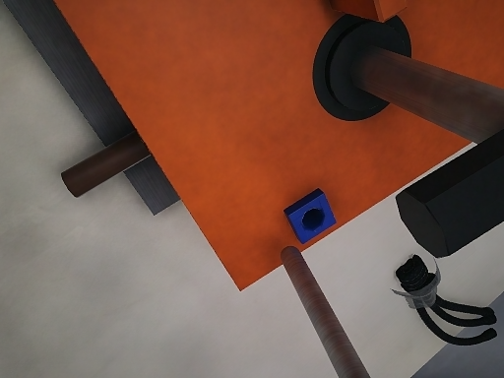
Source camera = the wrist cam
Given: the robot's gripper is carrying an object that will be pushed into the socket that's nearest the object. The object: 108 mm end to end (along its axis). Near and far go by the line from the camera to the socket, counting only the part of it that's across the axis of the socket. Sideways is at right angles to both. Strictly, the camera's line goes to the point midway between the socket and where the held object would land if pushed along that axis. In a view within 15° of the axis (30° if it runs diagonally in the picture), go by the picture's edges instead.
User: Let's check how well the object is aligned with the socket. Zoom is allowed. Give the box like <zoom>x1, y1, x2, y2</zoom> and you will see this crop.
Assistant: <zoom>190, 160, 350, 320</zoom>
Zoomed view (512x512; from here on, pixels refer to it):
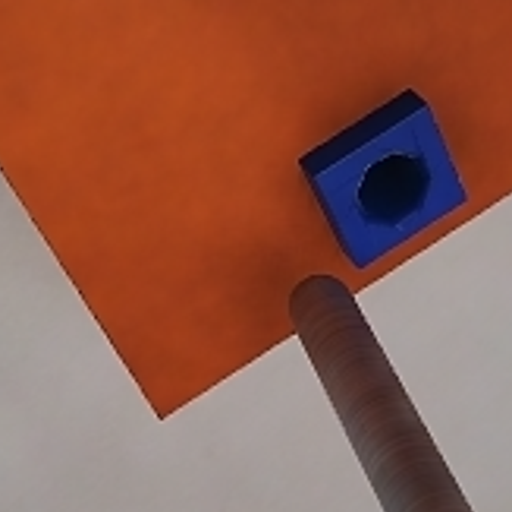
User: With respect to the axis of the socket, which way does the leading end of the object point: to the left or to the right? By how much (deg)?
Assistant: right, 7.0°
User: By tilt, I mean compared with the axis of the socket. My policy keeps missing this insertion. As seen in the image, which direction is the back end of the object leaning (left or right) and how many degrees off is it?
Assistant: Left, 7.0 degrees
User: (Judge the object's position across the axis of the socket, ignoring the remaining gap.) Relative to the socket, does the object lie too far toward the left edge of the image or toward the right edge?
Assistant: It lies too far toward the left edge.
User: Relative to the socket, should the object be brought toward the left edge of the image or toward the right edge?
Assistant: It should be brought toward the right edge.
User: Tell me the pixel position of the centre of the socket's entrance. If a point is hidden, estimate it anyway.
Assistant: (393, 189)
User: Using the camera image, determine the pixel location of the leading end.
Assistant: (311, 288)
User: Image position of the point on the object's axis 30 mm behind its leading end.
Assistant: (396, 451)
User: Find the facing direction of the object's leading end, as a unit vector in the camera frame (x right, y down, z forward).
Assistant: [-0.24, -0.47, 0.85]
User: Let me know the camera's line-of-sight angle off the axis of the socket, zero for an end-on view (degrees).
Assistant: 41.6°
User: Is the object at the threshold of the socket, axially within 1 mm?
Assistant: no
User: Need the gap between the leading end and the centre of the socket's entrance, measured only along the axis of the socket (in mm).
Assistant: 5.5 mm
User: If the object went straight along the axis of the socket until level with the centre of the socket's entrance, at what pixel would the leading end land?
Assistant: (292, 265)
